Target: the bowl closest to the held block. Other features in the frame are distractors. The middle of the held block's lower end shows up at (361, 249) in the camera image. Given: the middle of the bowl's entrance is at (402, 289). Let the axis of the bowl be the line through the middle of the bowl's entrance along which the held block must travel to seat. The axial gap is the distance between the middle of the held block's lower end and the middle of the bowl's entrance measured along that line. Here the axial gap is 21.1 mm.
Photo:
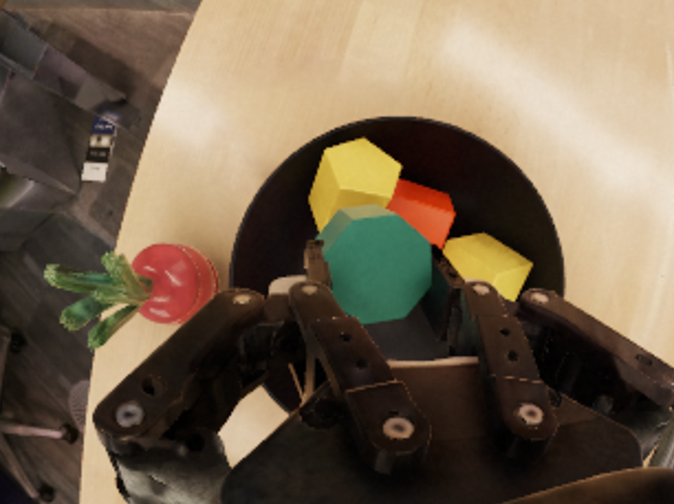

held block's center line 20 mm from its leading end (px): (370, 260)
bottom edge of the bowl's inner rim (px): (398, 449)
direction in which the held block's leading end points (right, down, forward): [-0.11, -0.18, 0.98]
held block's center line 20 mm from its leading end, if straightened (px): (360, 249)
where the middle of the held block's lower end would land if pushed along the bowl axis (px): (361, 250)
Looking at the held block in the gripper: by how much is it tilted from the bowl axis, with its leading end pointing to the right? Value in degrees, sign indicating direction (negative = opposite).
-11
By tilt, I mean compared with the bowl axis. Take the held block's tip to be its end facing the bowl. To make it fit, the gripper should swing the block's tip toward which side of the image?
Right
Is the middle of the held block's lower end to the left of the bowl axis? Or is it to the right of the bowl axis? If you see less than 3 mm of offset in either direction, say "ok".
left
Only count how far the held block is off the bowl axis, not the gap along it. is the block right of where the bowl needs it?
no
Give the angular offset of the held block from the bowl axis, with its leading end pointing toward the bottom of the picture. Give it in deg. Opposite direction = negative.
-12
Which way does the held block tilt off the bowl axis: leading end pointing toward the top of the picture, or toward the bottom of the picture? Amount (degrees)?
up, 12°
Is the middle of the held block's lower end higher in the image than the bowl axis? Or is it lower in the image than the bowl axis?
higher
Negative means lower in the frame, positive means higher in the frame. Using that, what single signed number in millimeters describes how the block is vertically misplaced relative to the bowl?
+19 mm
